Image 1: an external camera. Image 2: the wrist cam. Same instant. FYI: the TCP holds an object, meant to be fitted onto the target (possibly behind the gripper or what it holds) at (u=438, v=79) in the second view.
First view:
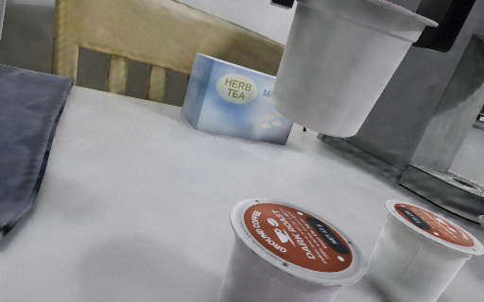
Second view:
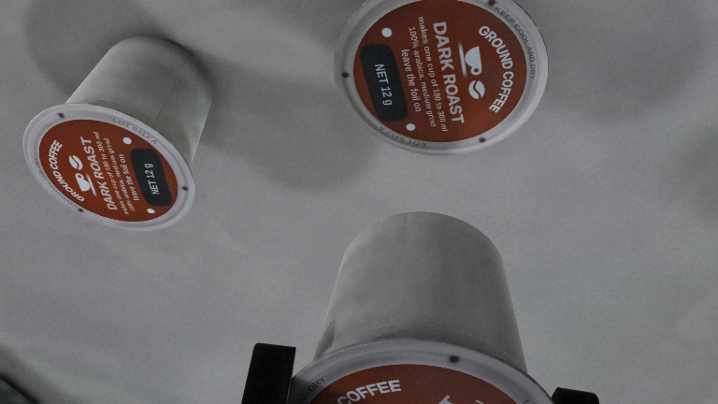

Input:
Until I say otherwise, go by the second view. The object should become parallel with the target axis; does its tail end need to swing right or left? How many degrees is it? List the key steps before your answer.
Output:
Leading end at (422, 275)
30 mm back along its center line: (418, 378)
If it were straight, that would be at (412, 395)
The difference has a component of 4.4 px right
At about 5.17 px/mm, that's 4.4 / 5.17 = 0.9 mm
Its tail end leans asin(0.9 / 30) = 2° that way, so its leading end points left
So: 2° left
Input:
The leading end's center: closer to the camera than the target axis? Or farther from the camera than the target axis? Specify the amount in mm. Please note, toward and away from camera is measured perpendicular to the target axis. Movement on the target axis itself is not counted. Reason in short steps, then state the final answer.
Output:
The second view: leading end at (422, 275), target at (438, 79)
The first view: leading end at (312, 115), target at (298, 230)
Let g be the gap along the axis, d the offset away from the second view's camera, and s the offset to the right in the second view
s ≈ 0.0 mm
In the second view it looks 44.0 mm out along the axis: 0.58 g + 0.81 d = 44.0
In the first view it looks 44.6 mm out along the axis: 0.9 g + 0.39 d - 0.2 s = 44.6
Solving: g = 37.7 mm, d = 27.3 mm
So: 27.3 mm farther
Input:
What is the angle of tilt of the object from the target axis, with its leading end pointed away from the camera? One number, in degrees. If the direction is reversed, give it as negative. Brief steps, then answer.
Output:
If it were straight, the object would be seen about 52° from end-on
It's seen about 41° from end-on
Its tail end leans 52 - 41 = 11° closer to the camera, so its leading end points farther from the camera
So: 11
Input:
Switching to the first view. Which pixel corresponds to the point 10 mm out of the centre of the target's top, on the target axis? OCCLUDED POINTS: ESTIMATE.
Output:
(308, 206)
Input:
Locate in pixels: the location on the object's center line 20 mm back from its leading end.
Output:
(333, 68)
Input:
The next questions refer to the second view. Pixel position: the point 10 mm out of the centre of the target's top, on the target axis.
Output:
(436, 105)
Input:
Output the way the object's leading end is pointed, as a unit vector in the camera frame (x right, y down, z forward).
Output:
[0.10, -0.57, 0.81]
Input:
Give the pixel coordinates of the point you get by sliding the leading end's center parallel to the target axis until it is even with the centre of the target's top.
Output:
(431, 162)
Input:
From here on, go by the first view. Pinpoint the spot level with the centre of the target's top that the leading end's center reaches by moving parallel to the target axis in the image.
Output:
(281, 196)
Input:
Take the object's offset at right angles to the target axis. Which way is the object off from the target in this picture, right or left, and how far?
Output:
Left, 11.1 mm
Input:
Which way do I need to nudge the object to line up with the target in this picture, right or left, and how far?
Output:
Right, 11.1 mm
